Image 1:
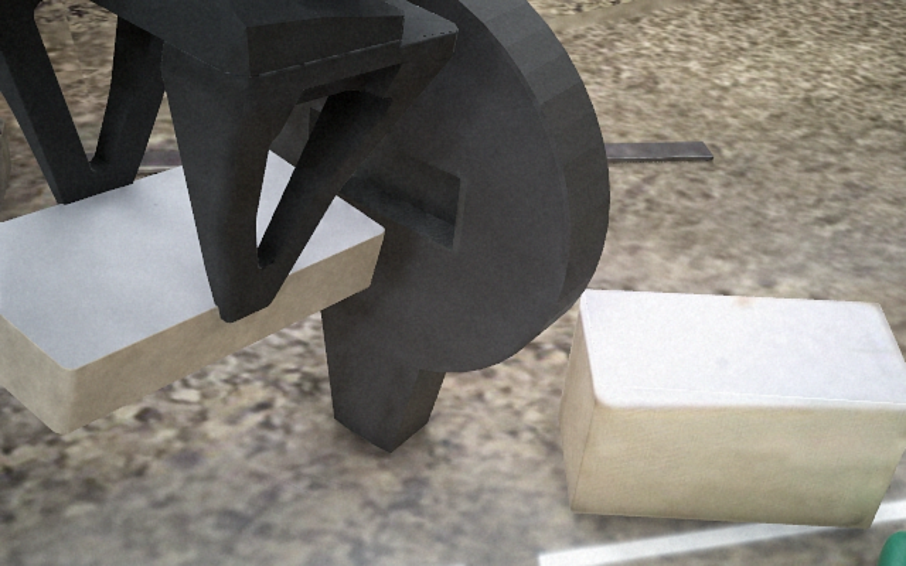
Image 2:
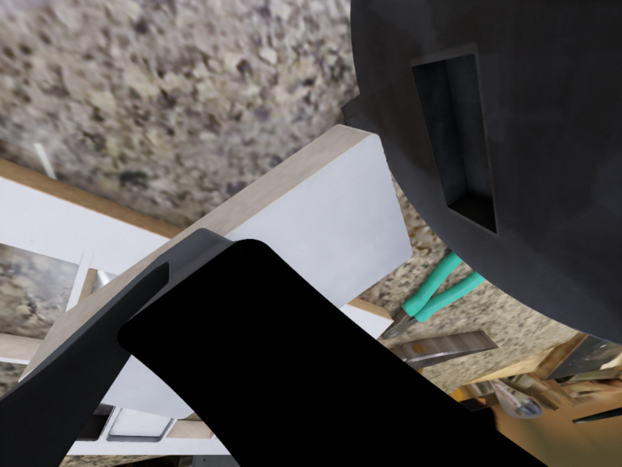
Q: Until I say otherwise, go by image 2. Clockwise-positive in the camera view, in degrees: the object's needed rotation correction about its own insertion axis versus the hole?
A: -7°
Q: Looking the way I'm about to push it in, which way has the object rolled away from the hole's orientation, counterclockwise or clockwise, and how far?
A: Clockwise, 7°.
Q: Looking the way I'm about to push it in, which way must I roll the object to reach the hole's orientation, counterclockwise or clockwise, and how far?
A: Counterclockwise, 7°.
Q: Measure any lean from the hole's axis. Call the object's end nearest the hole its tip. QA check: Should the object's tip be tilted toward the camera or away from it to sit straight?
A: The tip should be tilted 7° toward the camera.
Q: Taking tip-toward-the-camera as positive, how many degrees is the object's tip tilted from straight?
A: -7 degrees
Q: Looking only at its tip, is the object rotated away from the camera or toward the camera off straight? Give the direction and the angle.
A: Away from the camera, 7°
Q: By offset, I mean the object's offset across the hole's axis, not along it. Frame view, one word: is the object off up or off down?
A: up
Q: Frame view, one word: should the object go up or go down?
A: down
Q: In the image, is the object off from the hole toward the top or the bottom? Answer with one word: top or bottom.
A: top
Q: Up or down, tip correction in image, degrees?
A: Down 3°
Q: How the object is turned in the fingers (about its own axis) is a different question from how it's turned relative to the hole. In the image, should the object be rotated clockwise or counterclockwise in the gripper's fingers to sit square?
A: counterclockwise
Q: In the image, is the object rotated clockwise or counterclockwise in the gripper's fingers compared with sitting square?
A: clockwise
